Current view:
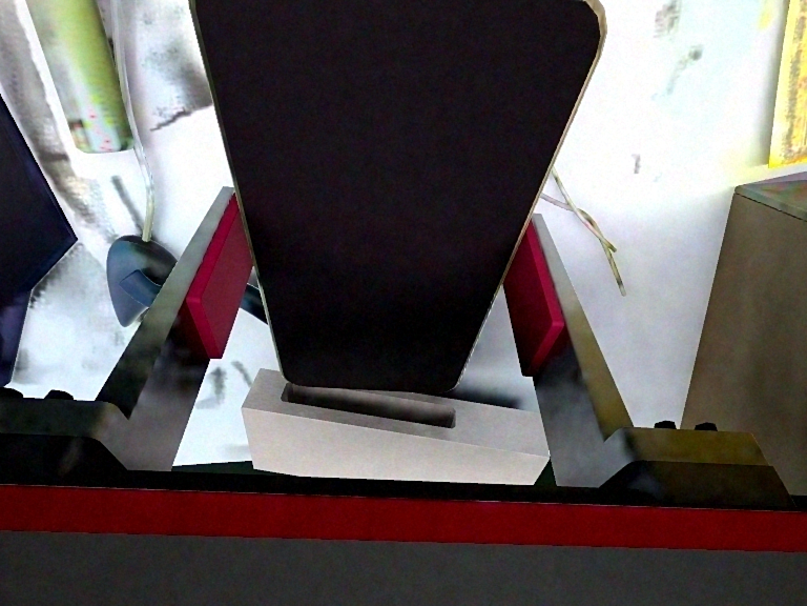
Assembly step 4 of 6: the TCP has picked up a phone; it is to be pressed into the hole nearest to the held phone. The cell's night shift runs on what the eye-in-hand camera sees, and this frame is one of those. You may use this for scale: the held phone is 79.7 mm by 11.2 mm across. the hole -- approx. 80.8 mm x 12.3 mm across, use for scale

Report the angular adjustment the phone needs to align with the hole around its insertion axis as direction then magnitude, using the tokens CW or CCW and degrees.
CW 7.2
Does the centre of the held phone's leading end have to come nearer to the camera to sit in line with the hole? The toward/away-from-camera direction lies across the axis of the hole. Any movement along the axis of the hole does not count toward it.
yes
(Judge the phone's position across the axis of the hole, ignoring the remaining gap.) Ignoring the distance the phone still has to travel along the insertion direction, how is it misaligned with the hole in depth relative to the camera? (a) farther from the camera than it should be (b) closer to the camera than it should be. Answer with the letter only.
a
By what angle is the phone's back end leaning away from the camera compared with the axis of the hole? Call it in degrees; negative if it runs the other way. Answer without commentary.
-11.4
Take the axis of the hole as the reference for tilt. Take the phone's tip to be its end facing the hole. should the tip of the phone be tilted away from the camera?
no
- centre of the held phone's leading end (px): x=370, y=381
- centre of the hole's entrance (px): x=369, y=404
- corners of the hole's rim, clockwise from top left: x=287, y=379, x=455, y=407, x=455, y=429, x=279, y=400
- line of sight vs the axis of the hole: 36.1 degrees
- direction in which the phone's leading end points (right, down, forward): [-0.10, 0.61, 0.79]
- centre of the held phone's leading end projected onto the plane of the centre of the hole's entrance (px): x=370, y=388
